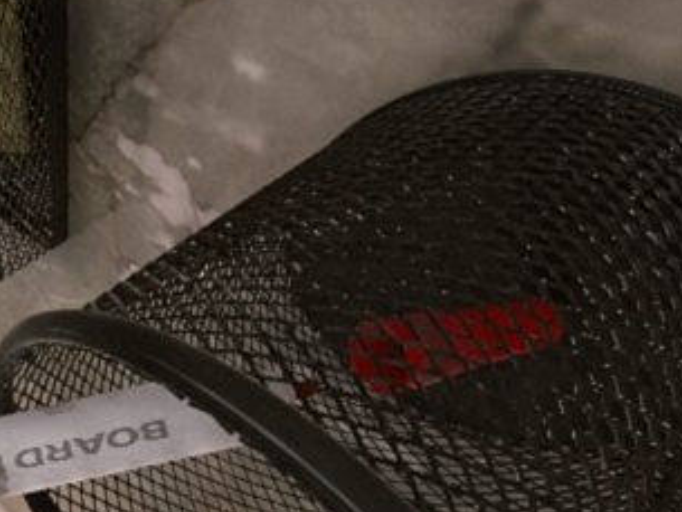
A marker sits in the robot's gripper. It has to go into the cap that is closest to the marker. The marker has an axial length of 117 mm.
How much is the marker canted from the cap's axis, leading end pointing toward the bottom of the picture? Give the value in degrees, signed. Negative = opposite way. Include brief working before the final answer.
Leading end at (319, 385)
50 mm back along its center line: (40, 448)
If it were straight, that would be at (43, 445)
The difference has a component of 2.7 px toward the bottom of the picture
At about 5.96 px/mm, that's 2.7 / 5.96 = 0.5 mm
Its rear end leans asin(0.5 / 50) = 1° that way, so its leading end points toward the top of the picture
Answer: -1
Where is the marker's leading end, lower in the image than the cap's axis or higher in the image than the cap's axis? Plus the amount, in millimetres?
Lower, 2.8 mm
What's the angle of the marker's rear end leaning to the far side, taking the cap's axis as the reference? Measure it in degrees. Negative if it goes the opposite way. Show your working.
If it were straight, the marker would be seen about 55° from end-on
It's seen about 63° from end-on
Its rear end leans 63 - 55 = 8° to the far side, so its leading end points to the near side
Answer: 8
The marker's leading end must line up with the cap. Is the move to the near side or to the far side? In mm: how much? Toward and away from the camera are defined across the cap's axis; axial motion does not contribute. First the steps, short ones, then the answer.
Leading end at (319, 385), cap at (377, 357)
Gap along the axis ≈ 15.8 mm
Pushed straight in, it lands at (401, 368)
Its miss has a component of 18.6 px to the near side
Scale that way ≈ 4.24 px/mm
Offset = 18.6 / 4.24 = 4.4 mm
Answer: Far side, 4.4 mm
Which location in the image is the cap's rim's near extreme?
(404, 351)
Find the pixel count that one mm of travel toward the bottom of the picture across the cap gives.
5.5
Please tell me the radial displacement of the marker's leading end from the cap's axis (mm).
5.2 mm
